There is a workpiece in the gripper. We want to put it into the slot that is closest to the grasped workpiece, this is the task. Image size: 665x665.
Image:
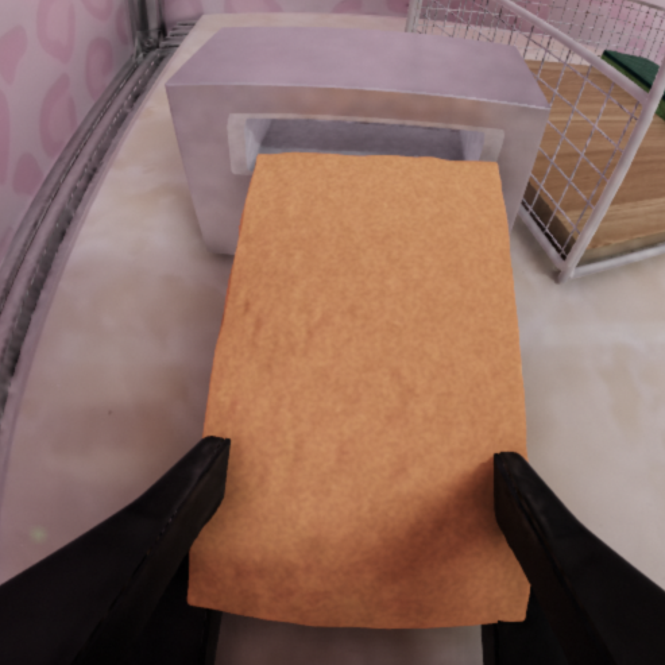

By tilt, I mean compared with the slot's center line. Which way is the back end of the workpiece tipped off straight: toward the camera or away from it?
The back end is tipped away from the camera.
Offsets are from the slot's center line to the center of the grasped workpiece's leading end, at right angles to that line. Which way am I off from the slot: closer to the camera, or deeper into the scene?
Deeper into the scene.
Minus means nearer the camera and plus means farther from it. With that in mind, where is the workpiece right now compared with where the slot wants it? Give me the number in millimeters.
+2.7 mm
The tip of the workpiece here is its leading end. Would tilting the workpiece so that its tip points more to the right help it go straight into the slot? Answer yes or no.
yes
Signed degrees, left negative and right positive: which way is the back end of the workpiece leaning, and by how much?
+2°
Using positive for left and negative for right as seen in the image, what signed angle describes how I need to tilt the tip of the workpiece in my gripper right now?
-2°
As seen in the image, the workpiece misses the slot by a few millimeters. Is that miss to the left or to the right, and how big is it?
To the right, 4.6 mm
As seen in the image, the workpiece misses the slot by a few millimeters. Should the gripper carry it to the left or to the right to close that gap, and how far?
To the left, 4.6 mm
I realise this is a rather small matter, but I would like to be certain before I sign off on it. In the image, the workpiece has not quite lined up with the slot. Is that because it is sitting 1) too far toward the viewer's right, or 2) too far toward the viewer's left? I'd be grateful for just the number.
1
